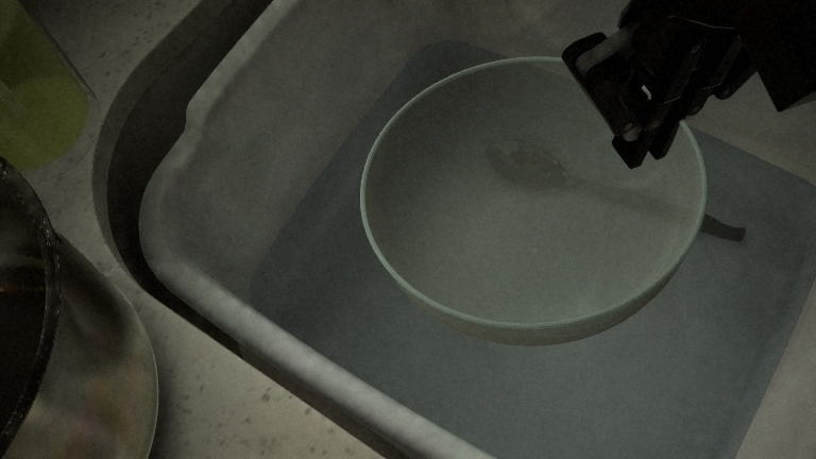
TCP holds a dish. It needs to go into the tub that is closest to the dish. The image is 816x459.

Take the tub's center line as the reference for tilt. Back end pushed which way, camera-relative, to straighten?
Toward the camera.

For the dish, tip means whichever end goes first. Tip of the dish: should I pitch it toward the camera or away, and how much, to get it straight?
Away, 7°

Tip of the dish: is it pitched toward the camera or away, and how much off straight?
Toward, 7°

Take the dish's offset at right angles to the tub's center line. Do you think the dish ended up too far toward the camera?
Yes

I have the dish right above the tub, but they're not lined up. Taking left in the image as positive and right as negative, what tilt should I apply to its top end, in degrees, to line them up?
-3°

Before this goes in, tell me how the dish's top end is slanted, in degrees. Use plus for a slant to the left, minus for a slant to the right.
+3°
